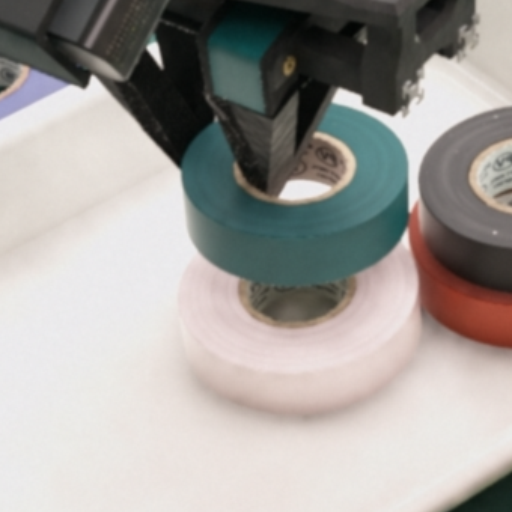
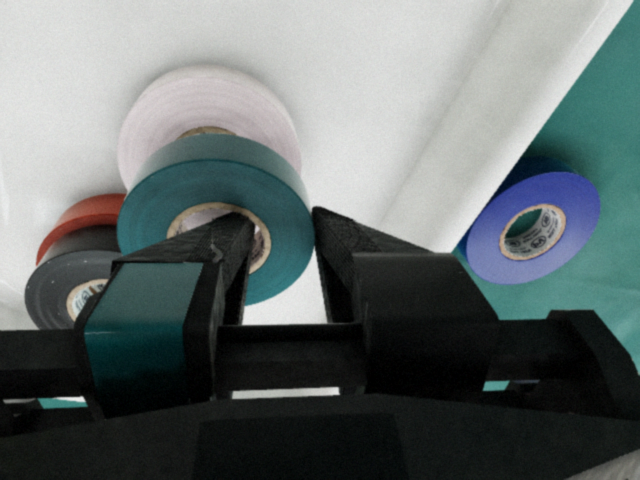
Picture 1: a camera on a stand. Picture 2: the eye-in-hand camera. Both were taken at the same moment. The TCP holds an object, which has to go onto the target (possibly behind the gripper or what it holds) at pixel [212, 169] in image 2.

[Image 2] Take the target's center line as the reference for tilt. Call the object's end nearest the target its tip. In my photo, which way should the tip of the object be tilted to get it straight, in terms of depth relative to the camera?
Away from the camera
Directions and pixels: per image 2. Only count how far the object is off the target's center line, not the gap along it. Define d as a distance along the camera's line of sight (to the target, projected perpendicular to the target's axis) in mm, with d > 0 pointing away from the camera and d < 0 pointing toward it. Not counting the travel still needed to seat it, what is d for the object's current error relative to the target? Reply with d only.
9
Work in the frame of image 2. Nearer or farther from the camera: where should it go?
nearer
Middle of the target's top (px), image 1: (296, 285)
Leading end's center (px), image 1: (296, 214)
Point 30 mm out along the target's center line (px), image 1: (288, 214)
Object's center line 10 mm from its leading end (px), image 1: (295, 188)
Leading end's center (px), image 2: (223, 214)
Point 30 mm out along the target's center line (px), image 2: (206, 205)
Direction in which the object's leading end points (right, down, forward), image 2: [-0.12, -0.63, 0.76]
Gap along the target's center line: 20 mm
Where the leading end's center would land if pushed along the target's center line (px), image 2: (225, 189)
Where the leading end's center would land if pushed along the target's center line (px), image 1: (302, 262)
